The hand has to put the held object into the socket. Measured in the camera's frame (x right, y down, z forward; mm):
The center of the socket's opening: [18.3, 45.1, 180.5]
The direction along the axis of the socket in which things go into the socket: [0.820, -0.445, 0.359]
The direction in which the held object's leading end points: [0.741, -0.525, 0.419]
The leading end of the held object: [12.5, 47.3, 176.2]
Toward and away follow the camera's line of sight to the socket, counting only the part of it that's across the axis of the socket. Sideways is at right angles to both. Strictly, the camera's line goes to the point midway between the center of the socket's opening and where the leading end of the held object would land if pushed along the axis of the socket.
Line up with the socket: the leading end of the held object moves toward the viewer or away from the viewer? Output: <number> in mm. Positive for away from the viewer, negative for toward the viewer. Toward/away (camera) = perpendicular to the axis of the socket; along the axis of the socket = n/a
2

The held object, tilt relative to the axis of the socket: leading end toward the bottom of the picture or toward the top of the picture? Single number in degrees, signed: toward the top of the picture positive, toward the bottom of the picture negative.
7.0

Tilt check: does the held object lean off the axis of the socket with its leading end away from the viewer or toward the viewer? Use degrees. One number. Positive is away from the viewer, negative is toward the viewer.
2.0
